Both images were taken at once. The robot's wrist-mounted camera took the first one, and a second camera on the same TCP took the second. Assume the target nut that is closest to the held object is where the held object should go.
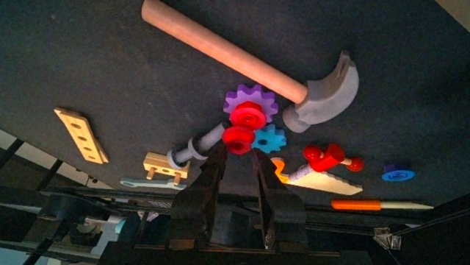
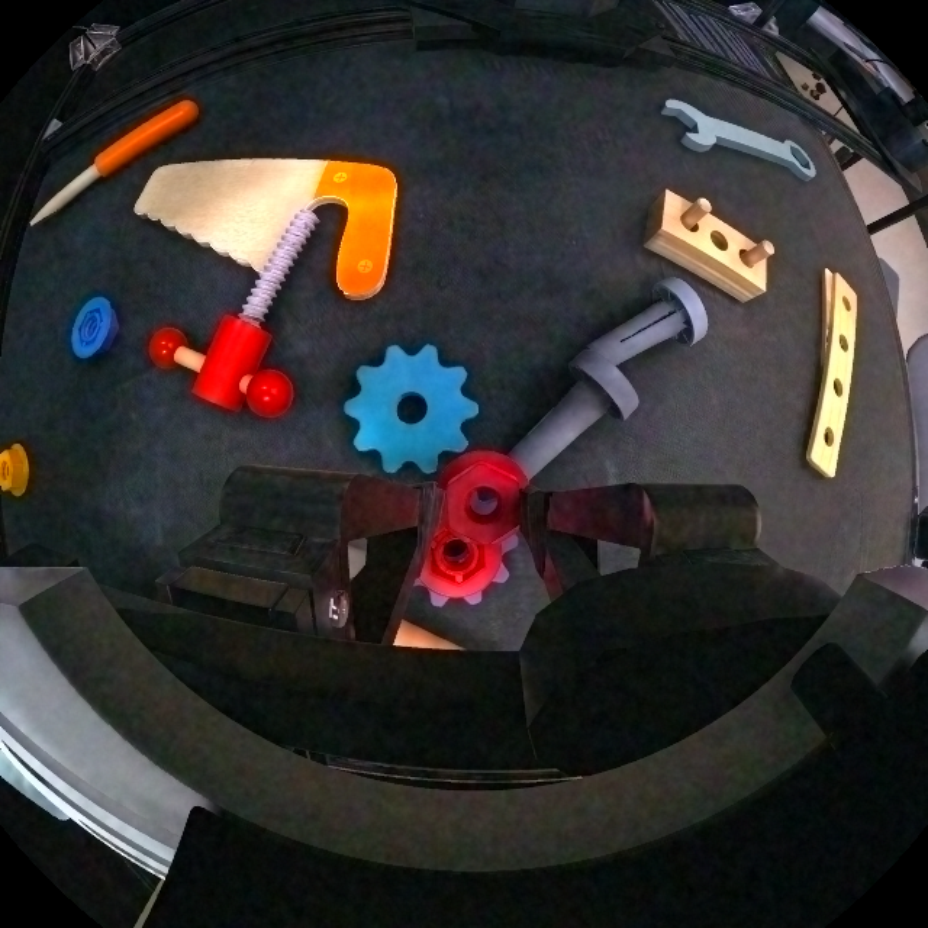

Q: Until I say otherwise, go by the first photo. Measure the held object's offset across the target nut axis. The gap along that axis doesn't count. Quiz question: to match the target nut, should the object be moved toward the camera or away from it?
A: Toward it
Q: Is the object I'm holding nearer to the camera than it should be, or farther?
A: It's farther than it should be.
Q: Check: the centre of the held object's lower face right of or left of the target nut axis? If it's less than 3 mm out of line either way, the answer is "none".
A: Left
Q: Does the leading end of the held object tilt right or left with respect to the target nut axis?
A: Left
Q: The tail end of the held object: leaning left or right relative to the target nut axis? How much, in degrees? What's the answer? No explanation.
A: Right, 6°
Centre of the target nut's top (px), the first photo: (248, 120)
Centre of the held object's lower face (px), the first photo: (238, 136)
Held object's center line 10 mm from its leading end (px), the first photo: (238, 144)
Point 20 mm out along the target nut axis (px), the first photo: (246, 138)
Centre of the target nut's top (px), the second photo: (456, 555)
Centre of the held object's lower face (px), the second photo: (483, 498)
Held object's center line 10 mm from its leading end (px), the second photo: (483, 503)
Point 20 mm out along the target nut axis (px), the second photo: (460, 569)
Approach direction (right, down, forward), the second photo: [-0.08, -0.01, 1.00]
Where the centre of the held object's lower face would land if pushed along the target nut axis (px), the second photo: (481, 497)
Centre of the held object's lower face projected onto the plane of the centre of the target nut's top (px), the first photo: (239, 133)
